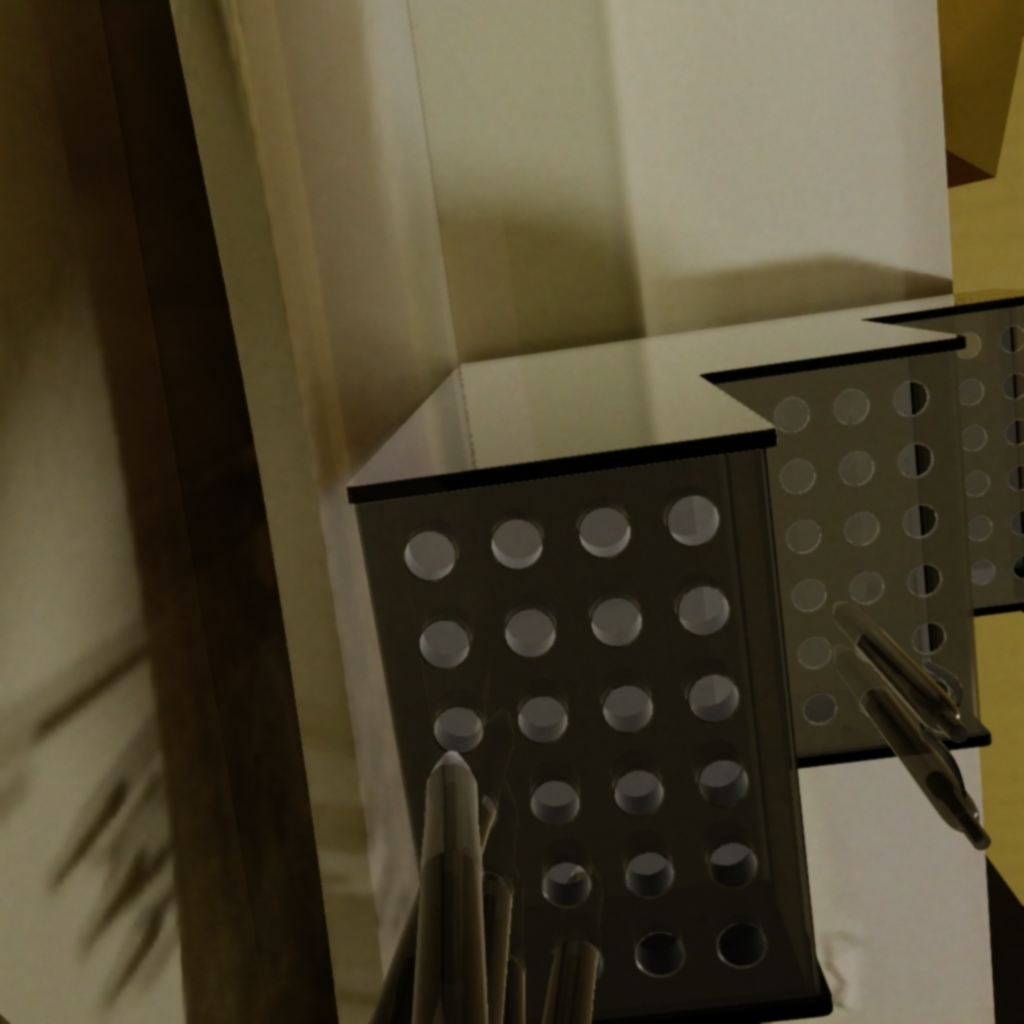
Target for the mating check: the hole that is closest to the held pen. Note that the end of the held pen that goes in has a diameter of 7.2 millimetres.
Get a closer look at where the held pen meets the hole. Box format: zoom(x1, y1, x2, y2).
zoom(370, 660, 520, 810)
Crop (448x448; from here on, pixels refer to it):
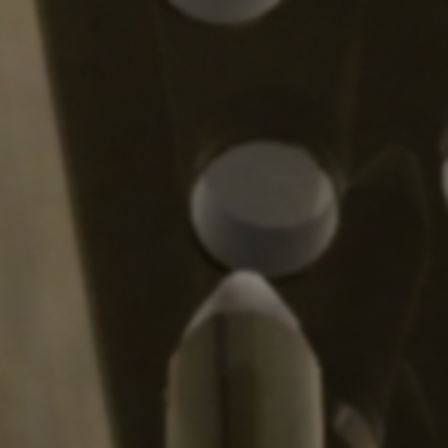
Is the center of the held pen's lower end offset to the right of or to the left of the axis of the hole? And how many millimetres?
0 mm
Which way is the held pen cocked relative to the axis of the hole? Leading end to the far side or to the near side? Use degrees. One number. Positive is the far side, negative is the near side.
3
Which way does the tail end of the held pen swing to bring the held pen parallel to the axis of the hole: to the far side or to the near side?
Far side
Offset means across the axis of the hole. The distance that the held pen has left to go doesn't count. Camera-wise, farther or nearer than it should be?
Farther
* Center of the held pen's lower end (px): [244, 291]
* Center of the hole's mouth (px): [264, 211]
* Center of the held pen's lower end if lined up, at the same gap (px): [254, 254]
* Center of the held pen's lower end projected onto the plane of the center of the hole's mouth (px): [254, 246]
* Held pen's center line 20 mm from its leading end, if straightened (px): [215, 413]
